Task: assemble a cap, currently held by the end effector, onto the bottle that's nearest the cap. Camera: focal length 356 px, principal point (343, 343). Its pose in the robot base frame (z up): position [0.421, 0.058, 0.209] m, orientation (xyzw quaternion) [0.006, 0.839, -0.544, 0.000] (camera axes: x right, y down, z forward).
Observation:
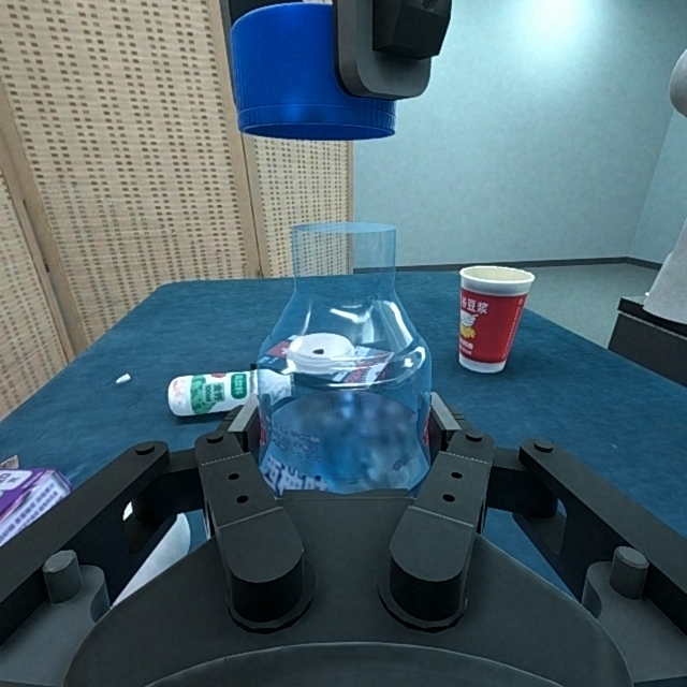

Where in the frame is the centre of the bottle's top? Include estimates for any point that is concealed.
(344, 226)

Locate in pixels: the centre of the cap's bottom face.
(318, 133)

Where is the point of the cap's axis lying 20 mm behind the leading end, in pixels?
(316, 37)

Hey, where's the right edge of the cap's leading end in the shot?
(394, 135)

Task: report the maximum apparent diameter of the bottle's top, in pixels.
105 px

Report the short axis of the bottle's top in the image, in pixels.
11 px

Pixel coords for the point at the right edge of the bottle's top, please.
(396, 225)

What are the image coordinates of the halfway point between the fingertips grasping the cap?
(318, 80)

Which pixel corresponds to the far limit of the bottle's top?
(342, 221)

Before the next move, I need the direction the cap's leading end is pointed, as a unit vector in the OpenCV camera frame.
[-0.01, 0.91, 0.42]

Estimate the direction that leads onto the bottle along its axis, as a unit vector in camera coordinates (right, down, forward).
[0.01, 0.91, 0.41]

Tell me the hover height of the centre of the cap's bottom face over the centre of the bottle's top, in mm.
24.6 mm

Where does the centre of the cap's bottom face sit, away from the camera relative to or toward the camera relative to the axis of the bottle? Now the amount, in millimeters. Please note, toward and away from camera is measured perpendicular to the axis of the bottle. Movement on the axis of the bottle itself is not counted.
Unclear from this view: probably between 20.0 mm toward and 6.0 mm toward. A closer look or another angle would help.

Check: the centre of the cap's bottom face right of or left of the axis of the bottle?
left

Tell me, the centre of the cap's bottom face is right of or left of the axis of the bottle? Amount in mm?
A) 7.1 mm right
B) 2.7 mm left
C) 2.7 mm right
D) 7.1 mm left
D

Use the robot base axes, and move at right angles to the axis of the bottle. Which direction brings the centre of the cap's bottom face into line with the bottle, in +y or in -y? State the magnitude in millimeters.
Hard to tell from this view: probably between 22.0 mm -y and 8.0 mm -y. A closer look or another angle would help.

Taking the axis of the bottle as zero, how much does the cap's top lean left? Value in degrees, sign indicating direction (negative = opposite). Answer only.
-1.1

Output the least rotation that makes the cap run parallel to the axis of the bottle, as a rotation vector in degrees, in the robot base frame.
[1, 1, 0]

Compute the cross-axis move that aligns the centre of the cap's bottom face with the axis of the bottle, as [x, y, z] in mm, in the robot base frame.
[-6.8, -11.9, 0.0]

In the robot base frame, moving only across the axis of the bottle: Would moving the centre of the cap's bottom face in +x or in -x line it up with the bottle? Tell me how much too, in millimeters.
-x, 6.8 mm

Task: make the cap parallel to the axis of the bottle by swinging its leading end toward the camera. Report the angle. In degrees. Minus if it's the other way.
0.9

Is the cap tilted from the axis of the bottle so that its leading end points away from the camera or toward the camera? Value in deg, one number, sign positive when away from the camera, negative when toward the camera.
0.9
